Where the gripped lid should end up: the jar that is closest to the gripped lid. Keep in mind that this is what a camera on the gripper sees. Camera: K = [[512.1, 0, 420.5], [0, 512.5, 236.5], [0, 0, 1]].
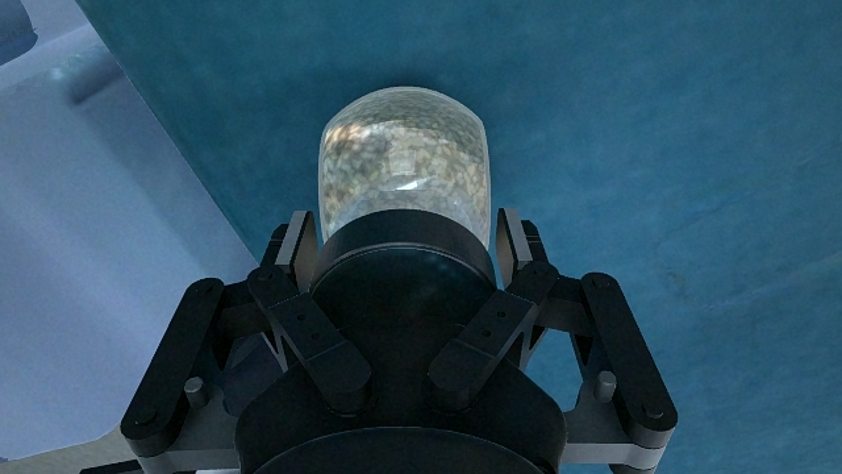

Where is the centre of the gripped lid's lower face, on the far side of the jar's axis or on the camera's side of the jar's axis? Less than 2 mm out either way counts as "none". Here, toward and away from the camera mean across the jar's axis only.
camera's side
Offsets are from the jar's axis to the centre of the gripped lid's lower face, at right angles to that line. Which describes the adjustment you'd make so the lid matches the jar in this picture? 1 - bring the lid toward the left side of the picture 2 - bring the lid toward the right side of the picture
2
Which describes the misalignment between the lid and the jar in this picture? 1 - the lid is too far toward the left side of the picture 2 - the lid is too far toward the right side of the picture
1
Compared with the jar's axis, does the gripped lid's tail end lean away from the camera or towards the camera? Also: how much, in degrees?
0°
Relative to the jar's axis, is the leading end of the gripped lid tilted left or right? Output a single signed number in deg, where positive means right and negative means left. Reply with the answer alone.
+1
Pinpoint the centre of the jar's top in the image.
[407, 273]
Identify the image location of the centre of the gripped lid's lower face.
[404, 283]
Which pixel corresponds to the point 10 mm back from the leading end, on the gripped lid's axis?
[403, 302]
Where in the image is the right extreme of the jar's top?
[486, 274]
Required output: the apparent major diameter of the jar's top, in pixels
159
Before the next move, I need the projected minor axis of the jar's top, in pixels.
122
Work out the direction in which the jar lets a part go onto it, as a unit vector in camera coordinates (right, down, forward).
[-0.02, -0.59, 0.81]
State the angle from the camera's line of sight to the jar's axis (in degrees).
40
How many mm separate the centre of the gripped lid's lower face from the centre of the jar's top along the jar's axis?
8.4 mm
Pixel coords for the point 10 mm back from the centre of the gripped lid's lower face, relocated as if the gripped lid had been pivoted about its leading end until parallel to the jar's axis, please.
[404, 302]
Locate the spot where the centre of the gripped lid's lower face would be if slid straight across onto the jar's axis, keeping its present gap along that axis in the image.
[406, 288]
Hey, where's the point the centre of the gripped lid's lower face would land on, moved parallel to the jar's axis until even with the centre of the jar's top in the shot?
[404, 268]
